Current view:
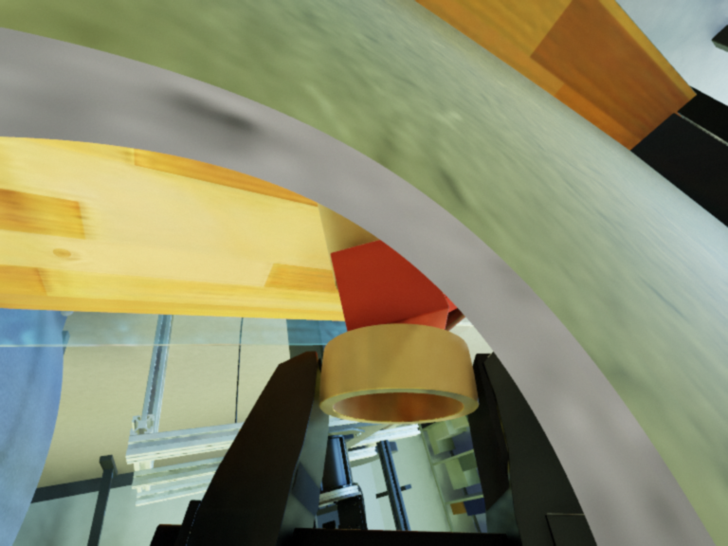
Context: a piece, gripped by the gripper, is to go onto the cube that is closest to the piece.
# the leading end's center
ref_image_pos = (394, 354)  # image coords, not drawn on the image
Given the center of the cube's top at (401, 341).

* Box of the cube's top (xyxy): [347, 306, 451, 368]
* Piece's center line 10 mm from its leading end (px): (396, 390)
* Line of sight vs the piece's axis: 69°
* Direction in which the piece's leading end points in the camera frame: [0.01, -0.82, 0.58]
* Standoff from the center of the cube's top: 0.55 cm
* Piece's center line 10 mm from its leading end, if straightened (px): (405, 389)

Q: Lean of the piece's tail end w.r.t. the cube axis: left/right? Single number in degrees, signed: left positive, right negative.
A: +14

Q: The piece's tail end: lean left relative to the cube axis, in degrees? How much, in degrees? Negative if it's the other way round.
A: +14

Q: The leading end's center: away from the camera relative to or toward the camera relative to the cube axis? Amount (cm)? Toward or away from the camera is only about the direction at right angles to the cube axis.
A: Toward, 0.56 cm

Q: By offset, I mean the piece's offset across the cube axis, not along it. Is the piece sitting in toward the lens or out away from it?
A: in

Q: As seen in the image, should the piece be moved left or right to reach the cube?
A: Right
